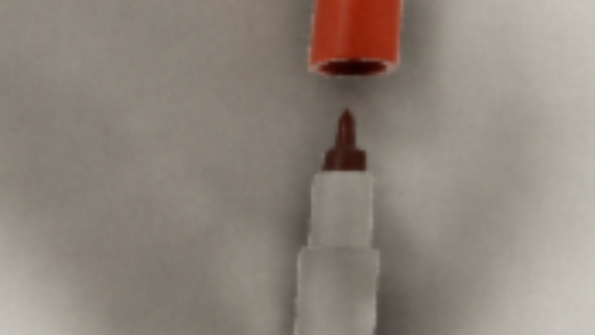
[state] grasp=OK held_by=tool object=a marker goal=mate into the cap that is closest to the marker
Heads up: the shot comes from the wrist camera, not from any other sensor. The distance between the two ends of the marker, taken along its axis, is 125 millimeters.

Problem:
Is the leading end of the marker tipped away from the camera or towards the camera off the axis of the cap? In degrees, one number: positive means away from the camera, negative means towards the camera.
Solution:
1

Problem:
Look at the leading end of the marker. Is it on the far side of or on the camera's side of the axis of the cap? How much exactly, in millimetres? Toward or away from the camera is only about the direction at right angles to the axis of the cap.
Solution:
Hard to tell from this view: probably between 5.0 mm to the camera's side and 7.0 mm to the far side. A closer look or another angle would help.

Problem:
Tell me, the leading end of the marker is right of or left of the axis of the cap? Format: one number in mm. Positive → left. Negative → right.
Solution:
0.3

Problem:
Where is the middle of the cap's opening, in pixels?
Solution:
(352, 68)

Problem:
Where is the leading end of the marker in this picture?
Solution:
(347, 107)

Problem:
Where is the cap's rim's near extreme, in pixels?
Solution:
(352, 60)

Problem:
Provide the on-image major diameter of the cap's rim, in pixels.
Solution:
67 px

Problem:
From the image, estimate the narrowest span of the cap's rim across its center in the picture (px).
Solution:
15 px

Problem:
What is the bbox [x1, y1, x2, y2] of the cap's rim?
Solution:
[319, 60, 385, 75]

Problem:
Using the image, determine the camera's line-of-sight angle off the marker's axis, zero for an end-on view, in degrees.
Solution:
79°

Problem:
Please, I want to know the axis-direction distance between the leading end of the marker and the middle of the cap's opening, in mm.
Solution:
7.0 mm

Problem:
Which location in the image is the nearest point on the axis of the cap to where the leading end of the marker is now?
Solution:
(348, 108)

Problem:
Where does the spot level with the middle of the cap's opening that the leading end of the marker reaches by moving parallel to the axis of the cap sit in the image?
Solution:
(350, 68)
